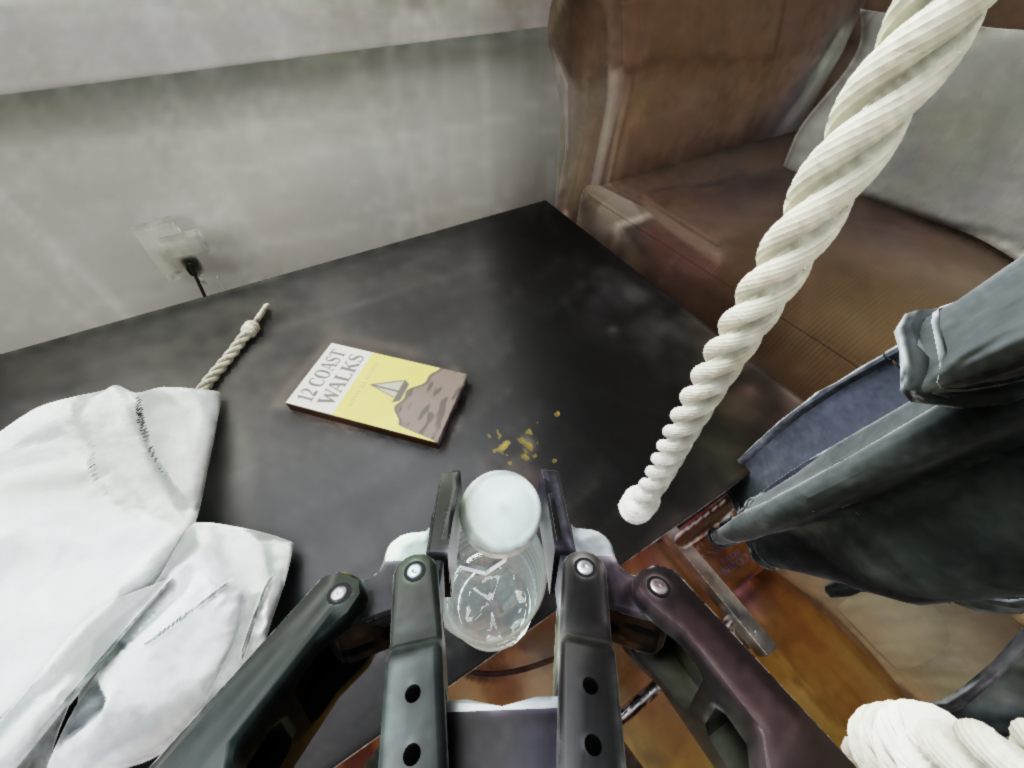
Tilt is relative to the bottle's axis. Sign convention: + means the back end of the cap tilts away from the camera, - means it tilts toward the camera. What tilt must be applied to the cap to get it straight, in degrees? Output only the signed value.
+5
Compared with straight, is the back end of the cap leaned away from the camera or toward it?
Toward the camera
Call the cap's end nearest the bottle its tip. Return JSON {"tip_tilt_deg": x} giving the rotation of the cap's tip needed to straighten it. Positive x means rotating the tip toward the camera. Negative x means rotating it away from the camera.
{"tip_tilt_deg": 5}
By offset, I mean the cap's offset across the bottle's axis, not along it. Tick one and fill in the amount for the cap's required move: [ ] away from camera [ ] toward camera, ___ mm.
Toward camera, 4.7 mm
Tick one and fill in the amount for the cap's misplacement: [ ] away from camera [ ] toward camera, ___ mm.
Away from camera, 4.7 mm
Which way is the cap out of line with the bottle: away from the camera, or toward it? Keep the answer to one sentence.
It is out of line away from the camera.
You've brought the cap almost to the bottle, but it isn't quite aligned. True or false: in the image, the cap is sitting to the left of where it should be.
False
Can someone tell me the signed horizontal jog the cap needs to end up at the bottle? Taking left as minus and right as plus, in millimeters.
-8.2 mm
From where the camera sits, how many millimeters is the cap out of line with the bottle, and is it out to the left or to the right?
8.2 mm, to the right
